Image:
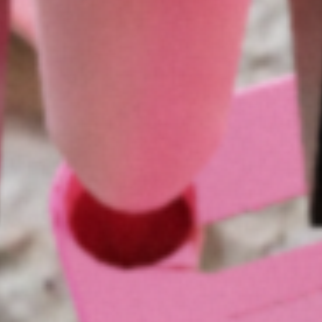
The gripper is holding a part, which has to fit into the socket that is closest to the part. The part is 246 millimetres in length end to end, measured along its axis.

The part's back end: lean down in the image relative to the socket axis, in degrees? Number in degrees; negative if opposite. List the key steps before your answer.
Lower end at [135, 152]
50 mm back along its center line: [139, 49]
If it were straight, that would be at [133, 64]
The difference has a component of 14.9 px up in the image
At about 7.88 px/mm, that's 14.9 / 7.88 = 1.9 mm
Its back end leans asin(1.9 / 50) = 2° that way, so its lower end points down in the image
Answer: -2
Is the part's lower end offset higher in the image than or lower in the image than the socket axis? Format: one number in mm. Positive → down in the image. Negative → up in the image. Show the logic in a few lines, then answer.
Lower end at [135, 152], socket at [130, 204]
Gap along the axis ≈ 31.4 mm
Pushed straight in, it lands at [136, 194]
Its miss has a component of 9.4 px up in the image
Scale that way ≈ 6.1 px/mm
Offset = 9.4 / 6.1 = 1.5 mm
Answer: -1.5
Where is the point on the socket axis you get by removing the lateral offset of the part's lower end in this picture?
[129, 162]
